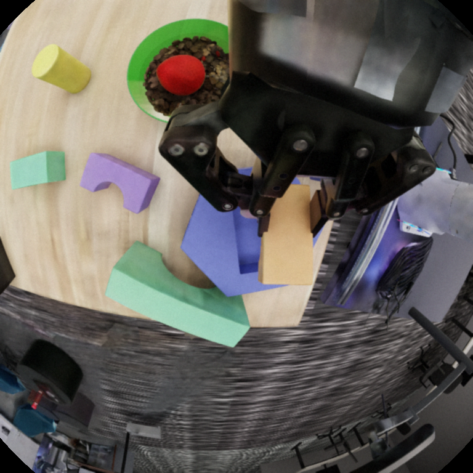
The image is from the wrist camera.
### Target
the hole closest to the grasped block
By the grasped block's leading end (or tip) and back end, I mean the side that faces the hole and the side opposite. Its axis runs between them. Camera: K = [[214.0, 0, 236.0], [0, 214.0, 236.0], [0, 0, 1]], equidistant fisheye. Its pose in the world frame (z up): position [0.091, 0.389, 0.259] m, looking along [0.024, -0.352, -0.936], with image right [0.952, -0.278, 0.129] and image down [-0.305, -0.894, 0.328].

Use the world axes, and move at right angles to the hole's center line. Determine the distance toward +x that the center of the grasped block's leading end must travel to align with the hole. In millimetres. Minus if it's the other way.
-15.9
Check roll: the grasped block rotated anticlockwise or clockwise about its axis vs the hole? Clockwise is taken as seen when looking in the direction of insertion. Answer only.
clockwise
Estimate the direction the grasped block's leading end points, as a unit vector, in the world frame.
[0.01, -0.48, -0.88]
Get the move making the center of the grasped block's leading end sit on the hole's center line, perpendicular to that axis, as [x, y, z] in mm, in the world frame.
[-15.9, -0.2, 0.0]
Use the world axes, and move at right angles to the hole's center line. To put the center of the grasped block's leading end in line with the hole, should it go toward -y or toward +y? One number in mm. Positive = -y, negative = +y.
0.2
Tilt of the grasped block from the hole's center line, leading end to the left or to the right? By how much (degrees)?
right, 8°
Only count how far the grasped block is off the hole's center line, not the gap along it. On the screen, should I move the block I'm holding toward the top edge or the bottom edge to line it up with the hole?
bottom
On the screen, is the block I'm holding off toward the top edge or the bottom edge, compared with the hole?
top
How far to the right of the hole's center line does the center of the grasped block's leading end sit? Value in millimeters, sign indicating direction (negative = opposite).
15.2
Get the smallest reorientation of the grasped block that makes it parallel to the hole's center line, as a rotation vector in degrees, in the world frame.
[28, 0, 0]
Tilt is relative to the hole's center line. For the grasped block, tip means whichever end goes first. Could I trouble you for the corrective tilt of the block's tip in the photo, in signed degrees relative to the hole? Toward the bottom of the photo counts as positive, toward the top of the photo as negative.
-27°
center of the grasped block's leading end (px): (279, 239)
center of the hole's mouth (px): (256, 236)
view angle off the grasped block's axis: 12°
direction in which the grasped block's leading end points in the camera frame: [0.02, 0.14, 0.99]
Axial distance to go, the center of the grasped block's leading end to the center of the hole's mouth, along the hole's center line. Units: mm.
Unclear at this size: roughly 6 to 29 mm. A closer look would settle it.
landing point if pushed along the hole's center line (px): (271, 231)
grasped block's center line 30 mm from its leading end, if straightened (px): (291, 253)
